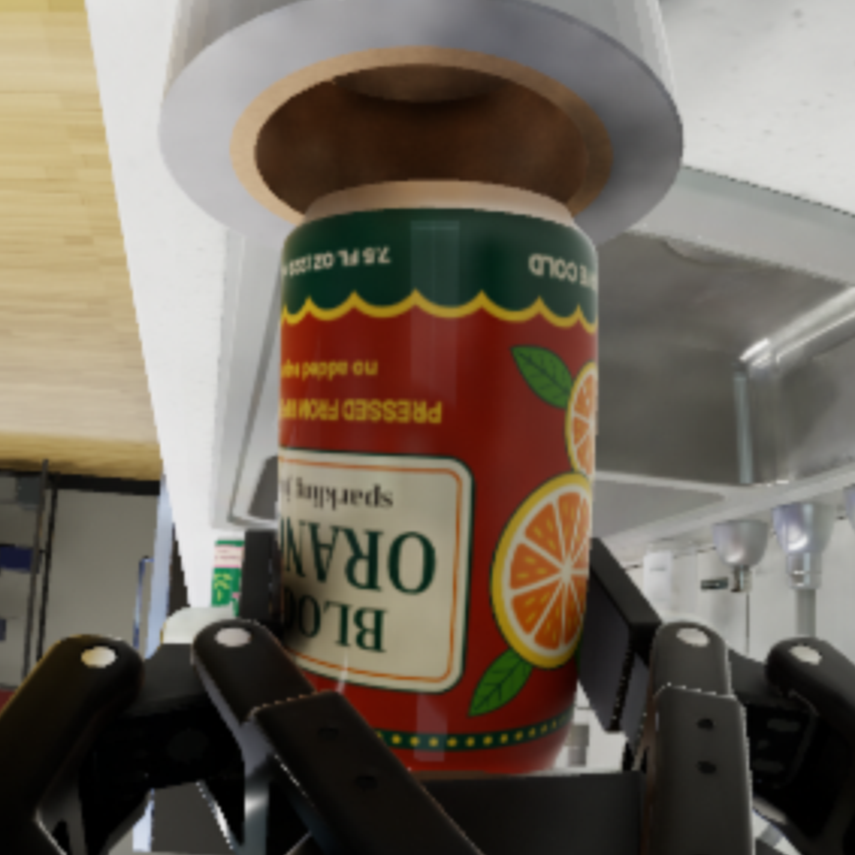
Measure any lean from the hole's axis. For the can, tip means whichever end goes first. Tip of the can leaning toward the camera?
Yes
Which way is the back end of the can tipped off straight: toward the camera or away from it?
The back end is tipped away from the camera.
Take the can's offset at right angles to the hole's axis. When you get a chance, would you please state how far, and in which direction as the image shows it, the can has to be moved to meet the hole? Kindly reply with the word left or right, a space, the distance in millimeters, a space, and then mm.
left 3.2 mm
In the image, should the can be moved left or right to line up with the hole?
Left
